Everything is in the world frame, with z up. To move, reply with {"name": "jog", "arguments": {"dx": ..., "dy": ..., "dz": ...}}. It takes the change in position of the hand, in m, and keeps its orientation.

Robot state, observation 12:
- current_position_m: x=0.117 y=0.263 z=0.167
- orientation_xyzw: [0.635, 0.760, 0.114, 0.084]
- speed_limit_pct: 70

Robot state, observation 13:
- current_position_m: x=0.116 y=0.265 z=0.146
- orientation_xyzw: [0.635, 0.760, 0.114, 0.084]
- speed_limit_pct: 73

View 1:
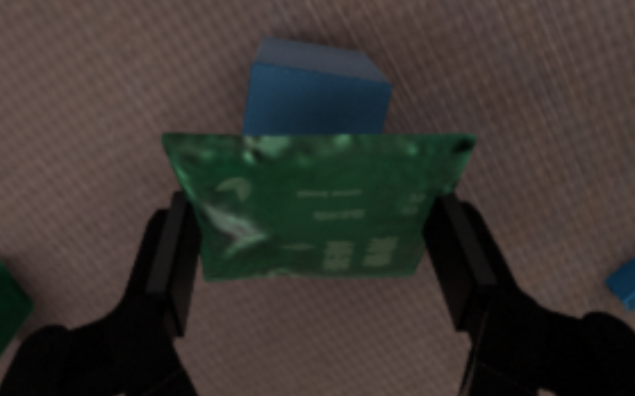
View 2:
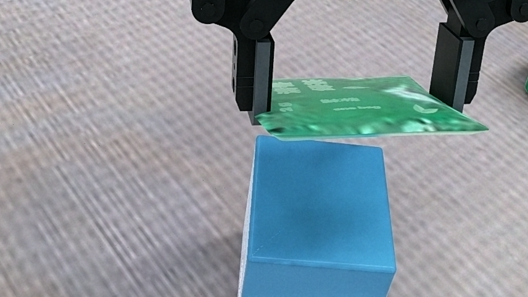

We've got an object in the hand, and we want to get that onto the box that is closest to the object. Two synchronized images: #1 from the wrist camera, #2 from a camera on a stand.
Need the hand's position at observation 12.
x=0.117 y=0.263 z=0.167

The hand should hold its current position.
{"name": "jog", "arguments": {"dx": 0.000, "dy": 0.000, "dz": 0.000}}
